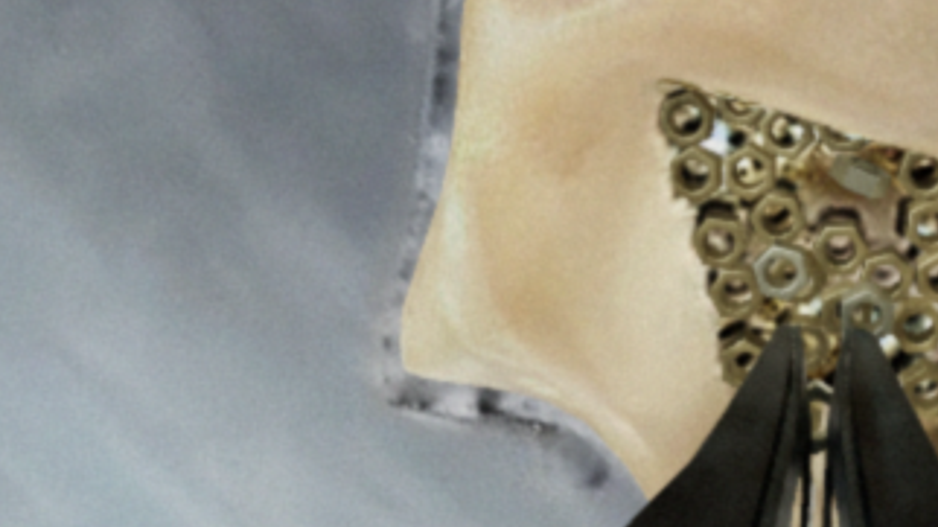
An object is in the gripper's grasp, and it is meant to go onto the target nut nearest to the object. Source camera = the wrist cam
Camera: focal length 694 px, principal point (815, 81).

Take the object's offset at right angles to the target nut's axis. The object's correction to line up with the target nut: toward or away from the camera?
Toward
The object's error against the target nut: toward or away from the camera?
Away
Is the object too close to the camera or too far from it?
Too far
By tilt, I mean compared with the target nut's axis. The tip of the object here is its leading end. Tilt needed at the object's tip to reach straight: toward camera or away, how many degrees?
Toward, 17°
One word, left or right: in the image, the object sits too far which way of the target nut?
right
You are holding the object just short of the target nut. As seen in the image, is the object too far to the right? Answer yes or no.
Yes
